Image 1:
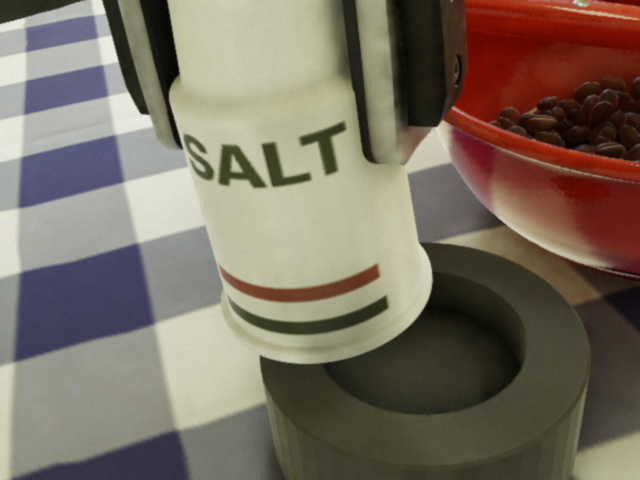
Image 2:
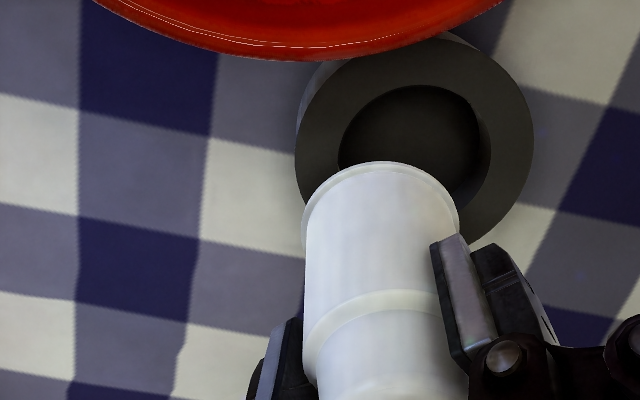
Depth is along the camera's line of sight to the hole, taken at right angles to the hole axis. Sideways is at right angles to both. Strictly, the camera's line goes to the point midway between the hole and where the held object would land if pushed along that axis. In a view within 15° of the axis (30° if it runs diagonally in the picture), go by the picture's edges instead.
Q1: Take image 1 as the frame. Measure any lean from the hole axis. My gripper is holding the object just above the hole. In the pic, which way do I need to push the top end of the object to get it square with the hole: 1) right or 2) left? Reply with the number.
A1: 1
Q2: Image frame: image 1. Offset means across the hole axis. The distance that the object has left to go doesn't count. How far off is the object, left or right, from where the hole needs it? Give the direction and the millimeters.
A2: 19.6 mm left
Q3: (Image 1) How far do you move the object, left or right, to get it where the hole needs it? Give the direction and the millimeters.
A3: 19.6 mm right
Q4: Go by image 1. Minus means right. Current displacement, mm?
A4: 19.6 mm
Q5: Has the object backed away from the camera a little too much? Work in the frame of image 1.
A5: Yes
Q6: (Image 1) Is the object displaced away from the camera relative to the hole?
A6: Yes
